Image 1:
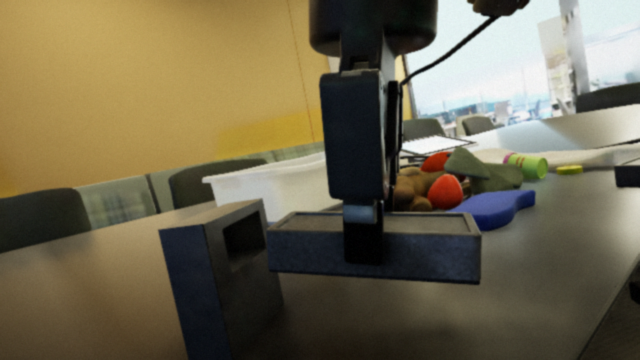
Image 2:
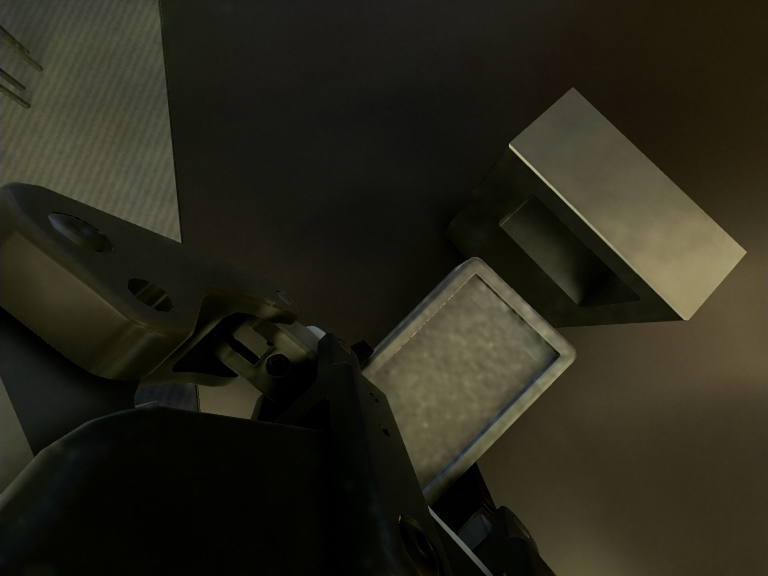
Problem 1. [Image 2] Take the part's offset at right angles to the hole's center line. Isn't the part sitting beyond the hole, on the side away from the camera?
Yes
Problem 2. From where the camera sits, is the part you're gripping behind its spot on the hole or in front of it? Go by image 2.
Behind
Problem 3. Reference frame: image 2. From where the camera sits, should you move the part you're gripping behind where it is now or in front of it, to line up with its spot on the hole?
In front
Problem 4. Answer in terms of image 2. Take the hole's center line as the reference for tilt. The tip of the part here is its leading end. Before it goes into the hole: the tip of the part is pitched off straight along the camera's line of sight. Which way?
Toward the lens
